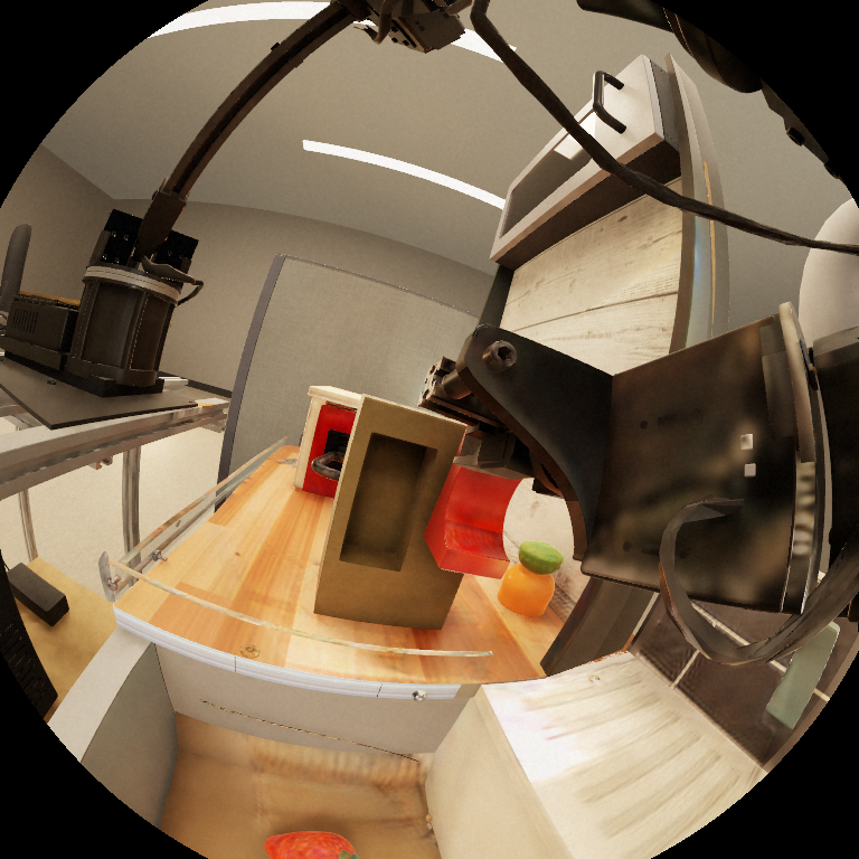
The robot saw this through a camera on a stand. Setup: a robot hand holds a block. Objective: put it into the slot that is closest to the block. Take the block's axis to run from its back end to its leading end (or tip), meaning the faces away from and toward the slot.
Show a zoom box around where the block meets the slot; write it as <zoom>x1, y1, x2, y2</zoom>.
<zoom>160, 260, 620, 720</zoom>
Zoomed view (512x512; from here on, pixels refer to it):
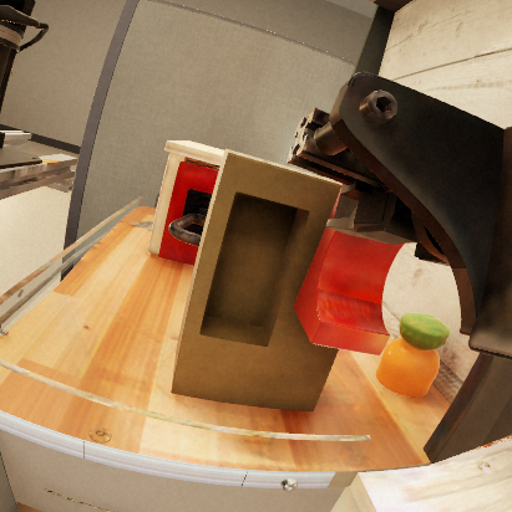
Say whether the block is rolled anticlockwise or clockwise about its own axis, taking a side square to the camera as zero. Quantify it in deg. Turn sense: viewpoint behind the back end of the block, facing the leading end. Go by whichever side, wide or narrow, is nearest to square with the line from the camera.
Anticlockwise, 20.6 degrees
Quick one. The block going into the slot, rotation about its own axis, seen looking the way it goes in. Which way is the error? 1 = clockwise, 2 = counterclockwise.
1
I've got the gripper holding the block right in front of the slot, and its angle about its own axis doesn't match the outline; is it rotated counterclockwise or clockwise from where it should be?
It's rotated 4.4° clockwise from where it should be.
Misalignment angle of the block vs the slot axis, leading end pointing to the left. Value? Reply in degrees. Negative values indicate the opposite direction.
-0.1
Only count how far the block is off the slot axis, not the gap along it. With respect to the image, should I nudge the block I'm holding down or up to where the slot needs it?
down
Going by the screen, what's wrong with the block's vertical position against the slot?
It's high
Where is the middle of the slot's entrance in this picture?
[252, 276]
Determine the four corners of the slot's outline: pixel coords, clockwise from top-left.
[235, 191], [310, 211], [267, 347], [199, 334]
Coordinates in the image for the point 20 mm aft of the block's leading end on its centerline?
[370, 267]
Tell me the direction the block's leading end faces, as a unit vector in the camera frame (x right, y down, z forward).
[-0.22, -0.15, 0.96]
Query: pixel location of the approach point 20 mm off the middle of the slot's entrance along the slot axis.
[258, 297]
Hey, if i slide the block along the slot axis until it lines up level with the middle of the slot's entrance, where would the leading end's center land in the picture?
[350, 249]
